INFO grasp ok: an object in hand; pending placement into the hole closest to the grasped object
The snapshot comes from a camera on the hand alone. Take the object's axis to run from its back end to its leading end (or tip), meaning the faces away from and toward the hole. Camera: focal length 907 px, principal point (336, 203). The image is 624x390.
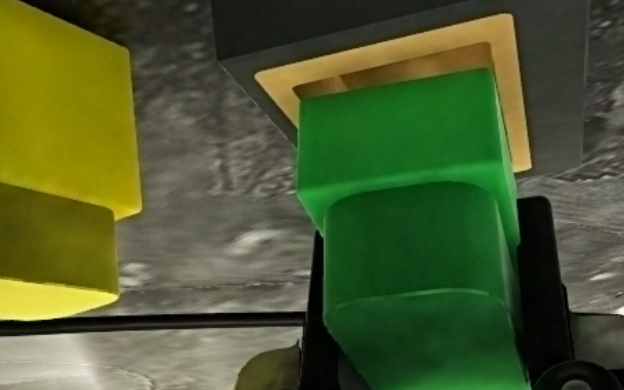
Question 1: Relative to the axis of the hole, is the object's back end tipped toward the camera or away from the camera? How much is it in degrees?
toward, 15°
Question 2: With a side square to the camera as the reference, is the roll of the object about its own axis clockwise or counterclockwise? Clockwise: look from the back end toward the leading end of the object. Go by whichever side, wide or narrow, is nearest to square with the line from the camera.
counterclockwise
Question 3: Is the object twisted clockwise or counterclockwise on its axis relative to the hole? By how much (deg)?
counterclockwise, 1°
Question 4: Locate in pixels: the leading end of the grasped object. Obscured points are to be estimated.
(428, 185)
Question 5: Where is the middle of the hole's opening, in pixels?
(418, 130)
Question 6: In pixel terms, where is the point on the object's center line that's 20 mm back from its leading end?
(434, 282)
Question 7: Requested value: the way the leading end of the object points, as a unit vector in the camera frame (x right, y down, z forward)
[0.00, -0.86, 0.52]
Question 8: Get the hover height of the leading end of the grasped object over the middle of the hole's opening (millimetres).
11 mm
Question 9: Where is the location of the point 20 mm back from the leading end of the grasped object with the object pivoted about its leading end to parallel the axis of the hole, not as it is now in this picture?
(447, 290)
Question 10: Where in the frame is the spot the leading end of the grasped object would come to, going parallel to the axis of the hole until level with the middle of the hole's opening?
(418, 130)
